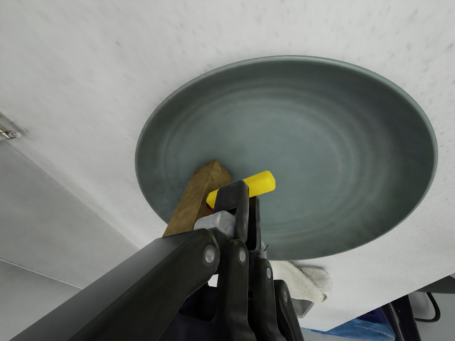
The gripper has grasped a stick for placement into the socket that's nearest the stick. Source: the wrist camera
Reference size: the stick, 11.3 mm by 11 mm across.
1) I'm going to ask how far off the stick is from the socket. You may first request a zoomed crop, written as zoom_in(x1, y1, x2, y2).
zoom_in(150, 160, 250, 260)
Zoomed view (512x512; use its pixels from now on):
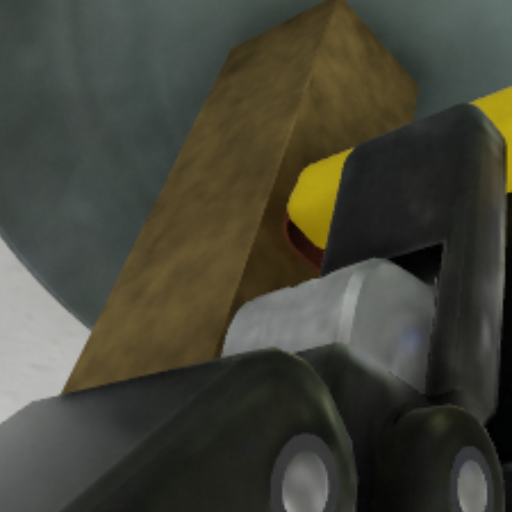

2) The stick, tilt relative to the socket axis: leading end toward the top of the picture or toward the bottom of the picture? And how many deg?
0°

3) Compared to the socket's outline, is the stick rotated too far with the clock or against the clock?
with

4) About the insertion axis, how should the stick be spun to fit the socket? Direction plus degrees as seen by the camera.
CCW 5°

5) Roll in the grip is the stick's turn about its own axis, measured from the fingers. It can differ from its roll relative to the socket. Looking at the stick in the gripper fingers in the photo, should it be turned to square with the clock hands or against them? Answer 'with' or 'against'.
against

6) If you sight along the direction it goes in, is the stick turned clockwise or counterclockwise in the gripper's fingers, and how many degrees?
Clockwise, 8 degrees

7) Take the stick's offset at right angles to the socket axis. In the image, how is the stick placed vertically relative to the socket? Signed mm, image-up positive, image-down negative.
+2.8 mm

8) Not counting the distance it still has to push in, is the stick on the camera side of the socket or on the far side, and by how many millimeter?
On the camera side, 4.0 mm.

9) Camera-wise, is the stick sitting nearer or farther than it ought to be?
nearer
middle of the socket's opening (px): [315, 226]
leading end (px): [308, 210]
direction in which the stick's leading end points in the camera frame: [-0.80, 0.36, 0.48]
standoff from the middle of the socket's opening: 2.8 mm
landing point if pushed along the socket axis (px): [295, 215]
